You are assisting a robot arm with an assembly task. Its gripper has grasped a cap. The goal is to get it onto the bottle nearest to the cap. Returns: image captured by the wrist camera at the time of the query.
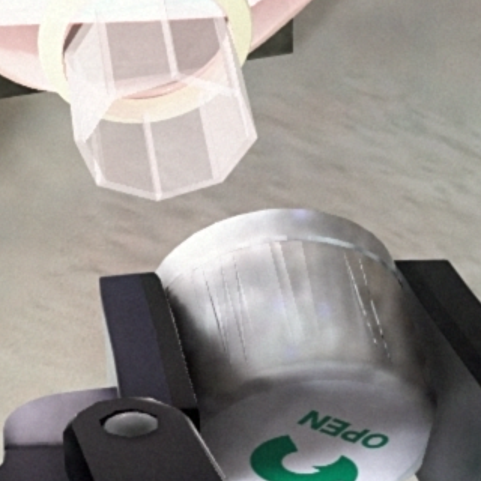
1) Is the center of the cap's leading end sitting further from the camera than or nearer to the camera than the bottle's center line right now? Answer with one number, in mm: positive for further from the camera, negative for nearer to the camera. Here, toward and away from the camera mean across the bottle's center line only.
-1

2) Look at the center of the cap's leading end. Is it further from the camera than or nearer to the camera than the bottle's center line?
Nearer

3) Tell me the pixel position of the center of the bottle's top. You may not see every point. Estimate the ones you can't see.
[167, 140]

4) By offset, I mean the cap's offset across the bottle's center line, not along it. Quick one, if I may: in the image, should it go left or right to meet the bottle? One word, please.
left

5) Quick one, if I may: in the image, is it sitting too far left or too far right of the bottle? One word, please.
right

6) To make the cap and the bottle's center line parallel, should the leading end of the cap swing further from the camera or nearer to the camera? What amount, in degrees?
3 deg nearer

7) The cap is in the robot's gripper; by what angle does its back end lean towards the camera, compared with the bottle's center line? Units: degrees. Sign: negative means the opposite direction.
3

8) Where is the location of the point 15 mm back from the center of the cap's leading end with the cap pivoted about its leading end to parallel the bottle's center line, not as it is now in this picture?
[291, 396]

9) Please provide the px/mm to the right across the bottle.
7.3

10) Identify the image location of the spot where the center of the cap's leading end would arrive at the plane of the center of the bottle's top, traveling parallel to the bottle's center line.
[229, 122]

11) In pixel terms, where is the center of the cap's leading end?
[268, 294]
